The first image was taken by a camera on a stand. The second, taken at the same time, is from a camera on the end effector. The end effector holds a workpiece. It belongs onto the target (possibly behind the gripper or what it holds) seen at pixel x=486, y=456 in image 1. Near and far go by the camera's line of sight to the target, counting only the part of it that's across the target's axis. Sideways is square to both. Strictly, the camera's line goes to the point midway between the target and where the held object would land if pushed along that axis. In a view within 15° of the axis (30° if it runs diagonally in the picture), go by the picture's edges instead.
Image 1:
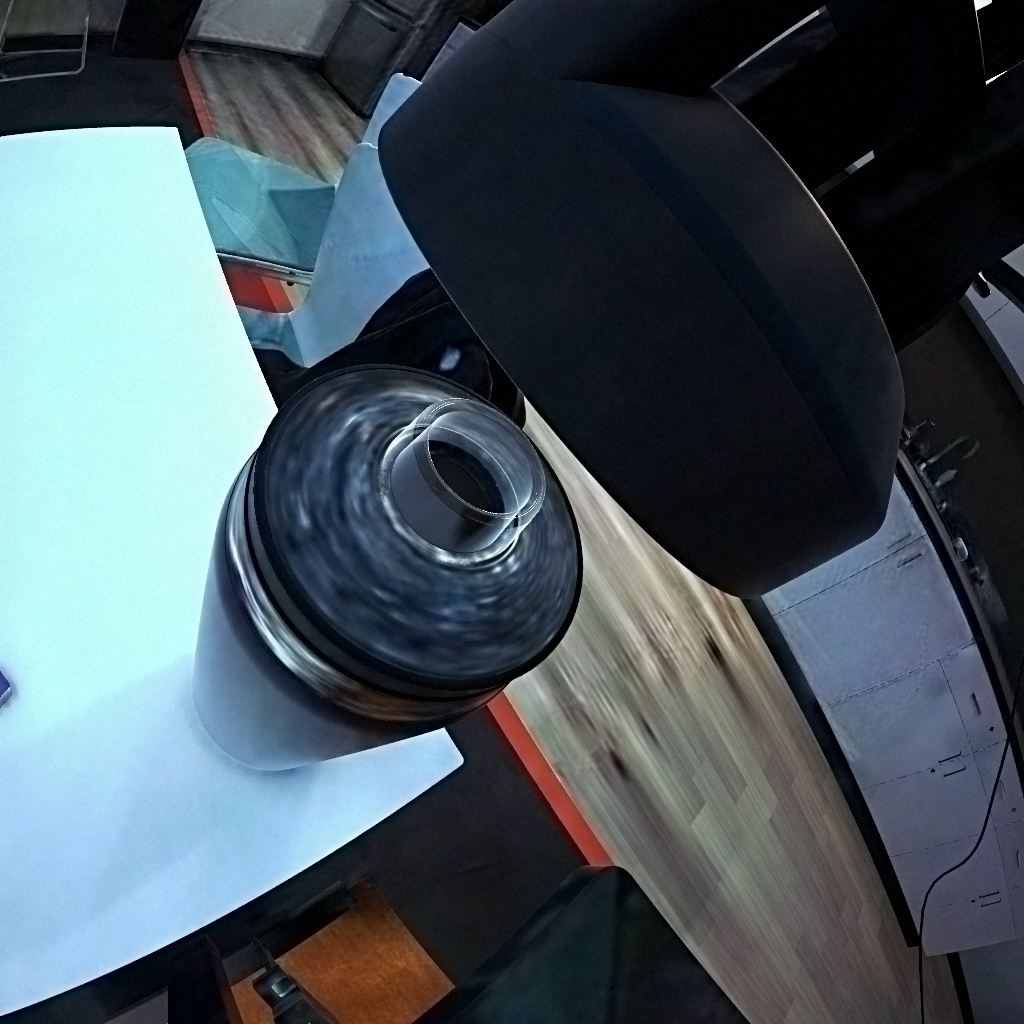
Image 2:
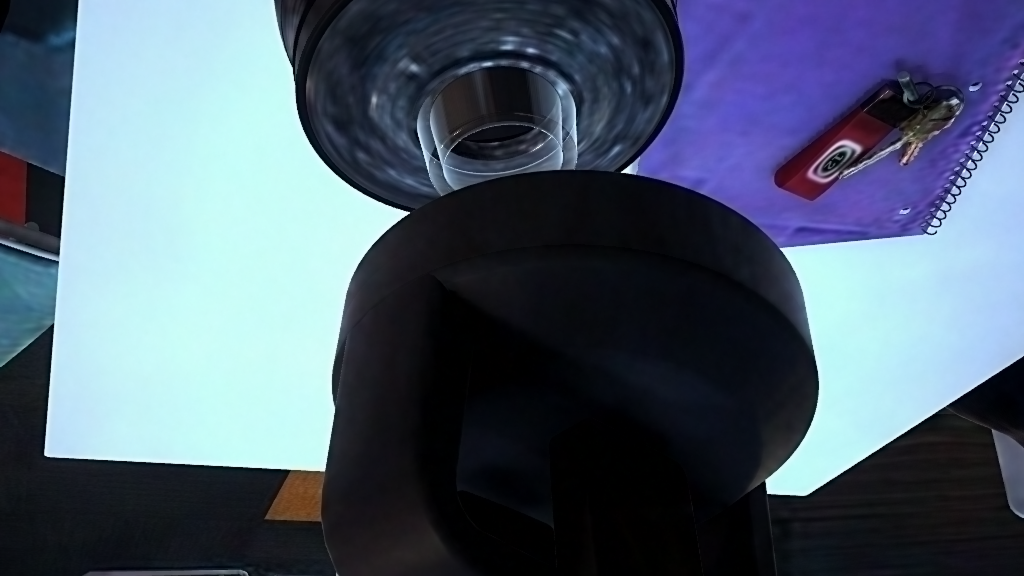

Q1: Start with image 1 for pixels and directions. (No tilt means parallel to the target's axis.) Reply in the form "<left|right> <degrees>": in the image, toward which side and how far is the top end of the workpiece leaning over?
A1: right 7
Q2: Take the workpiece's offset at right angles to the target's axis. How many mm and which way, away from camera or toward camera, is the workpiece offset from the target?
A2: 6.9 mm toward the camera.
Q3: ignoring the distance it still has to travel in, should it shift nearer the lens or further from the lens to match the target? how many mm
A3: further from the lens, 6.9 mm
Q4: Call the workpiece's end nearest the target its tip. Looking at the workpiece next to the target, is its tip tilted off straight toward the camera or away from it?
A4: Its tip is tilted off toward the camera.
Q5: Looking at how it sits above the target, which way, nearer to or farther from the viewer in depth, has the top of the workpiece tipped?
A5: Away from the viewer
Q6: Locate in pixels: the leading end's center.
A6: (616, 325)
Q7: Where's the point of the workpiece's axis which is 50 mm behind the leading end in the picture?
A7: (915, 120)
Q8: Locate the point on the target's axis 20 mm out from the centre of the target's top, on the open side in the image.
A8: (552, 388)
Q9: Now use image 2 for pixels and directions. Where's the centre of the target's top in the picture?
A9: (503, 169)
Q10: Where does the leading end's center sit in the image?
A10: (571, 338)
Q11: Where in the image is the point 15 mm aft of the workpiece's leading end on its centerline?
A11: (571, 413)
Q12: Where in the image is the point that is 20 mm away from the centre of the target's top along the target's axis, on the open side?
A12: (516, 254)
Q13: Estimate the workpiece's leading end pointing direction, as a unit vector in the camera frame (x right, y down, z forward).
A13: [0.04, -0.75, 0.66]
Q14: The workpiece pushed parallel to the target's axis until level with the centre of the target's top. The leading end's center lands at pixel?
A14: (540, 165)
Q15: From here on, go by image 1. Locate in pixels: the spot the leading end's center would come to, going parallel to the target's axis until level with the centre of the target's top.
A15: (468, 476)
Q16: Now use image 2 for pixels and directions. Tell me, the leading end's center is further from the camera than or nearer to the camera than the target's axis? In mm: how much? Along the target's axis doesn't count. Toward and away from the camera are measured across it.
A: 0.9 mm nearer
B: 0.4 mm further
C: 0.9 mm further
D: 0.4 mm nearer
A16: C
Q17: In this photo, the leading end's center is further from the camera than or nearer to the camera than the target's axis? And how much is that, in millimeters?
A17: Further, 0.9 mm
